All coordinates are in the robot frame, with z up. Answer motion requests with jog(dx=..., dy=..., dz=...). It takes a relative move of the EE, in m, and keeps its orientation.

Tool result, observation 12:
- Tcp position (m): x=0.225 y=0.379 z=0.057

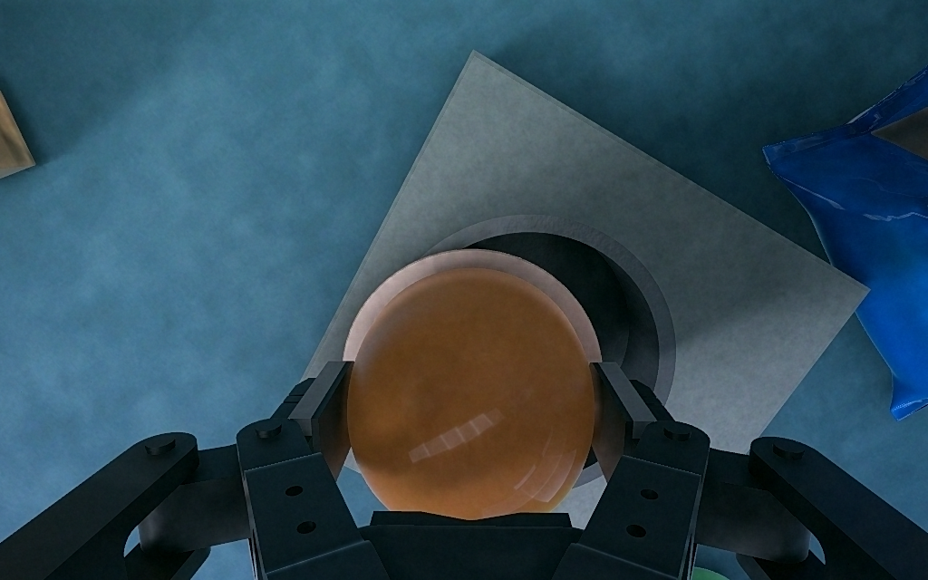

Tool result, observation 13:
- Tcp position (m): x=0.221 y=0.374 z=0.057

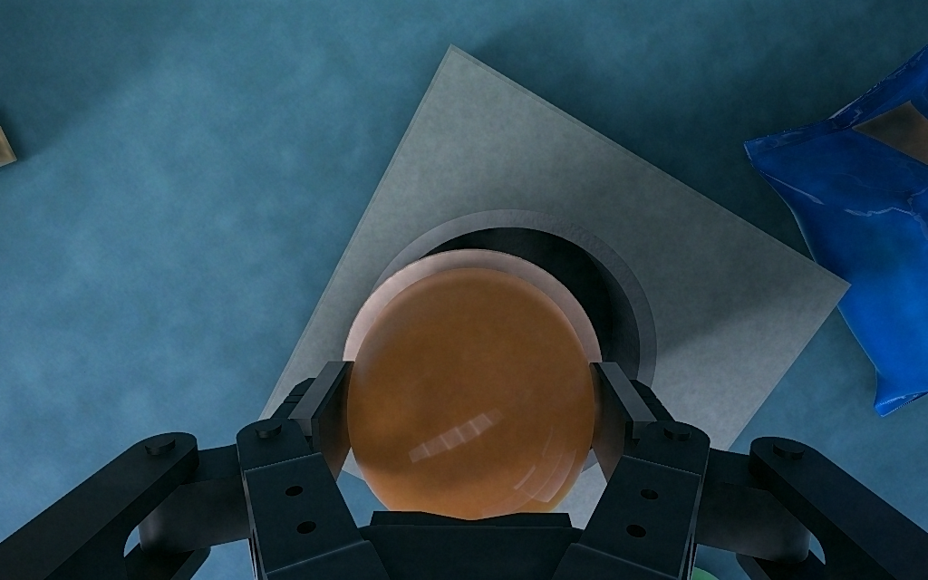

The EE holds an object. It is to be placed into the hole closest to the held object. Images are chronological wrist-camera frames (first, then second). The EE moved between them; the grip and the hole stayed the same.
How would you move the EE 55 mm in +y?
jog(dx=0.000, dy=0.055, dz=0.000)
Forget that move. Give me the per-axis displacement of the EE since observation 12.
x=-0.004 y=-0.005 z=0.000
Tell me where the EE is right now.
x=0.221 y=0.374 z=0.057
